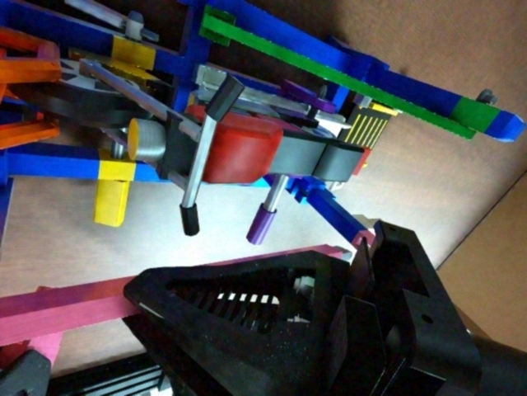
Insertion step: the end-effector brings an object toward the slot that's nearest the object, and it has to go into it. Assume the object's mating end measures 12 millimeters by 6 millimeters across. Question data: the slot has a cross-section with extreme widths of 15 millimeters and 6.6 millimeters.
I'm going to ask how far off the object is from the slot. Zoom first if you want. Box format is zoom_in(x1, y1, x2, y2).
zoom_in(300, 200, 400, 300)
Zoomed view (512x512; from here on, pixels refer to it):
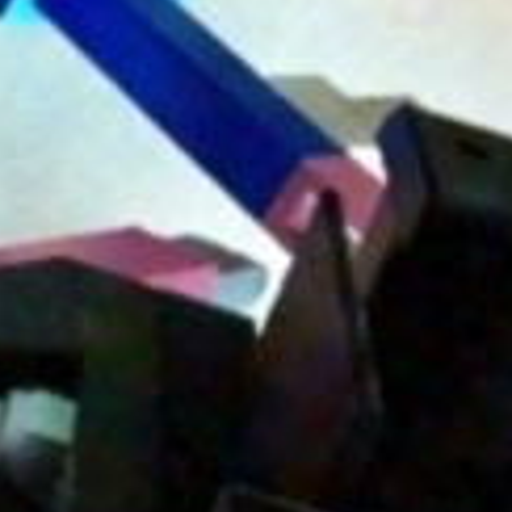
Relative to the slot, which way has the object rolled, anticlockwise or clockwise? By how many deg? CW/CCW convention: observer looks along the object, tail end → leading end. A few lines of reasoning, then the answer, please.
Across its leading end, its midline runs from (237, 281) to (242, 250)
Matched to the slot, that would run from (232, 277) to (247, 253)
So it's rolled about 23° anticlockwise
Final answer: 23° anticlockwise
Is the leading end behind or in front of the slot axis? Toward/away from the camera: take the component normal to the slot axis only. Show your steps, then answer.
Leading end at (240, 266), slot at (342, 252)
Gap along the axis ≈ 8.1 mm
Pushed straight in, it lands at (277, 260)
Its miss has a component of 65.7 px away from the viewer
Scale that way ≈ 6.41 px/mm
Offset = 65.7 / 6.41 = 10.2 mm
Final answer: Behind
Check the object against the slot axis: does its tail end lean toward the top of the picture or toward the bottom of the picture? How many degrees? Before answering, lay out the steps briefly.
Leading end at (240, 266)
10 mm back along its center line: (188, 276)
If it were straight, that would be at (191, 273)
The difference has a component of 2.1 px toward the bottom of the picture
At about 7.99 px/mm, that's 2.1 / 7.99 = 0.3 mm
Its tail end leans asin(0.3 / 10) = 2° that way, so its leading end points toward the top of the picture
Final answer: 2° down
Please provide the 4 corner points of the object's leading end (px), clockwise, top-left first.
(212, 237), (274, 264), (269, 296), (207, 267)
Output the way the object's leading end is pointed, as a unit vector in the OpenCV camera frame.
[0.83, -0.02, 0.56]
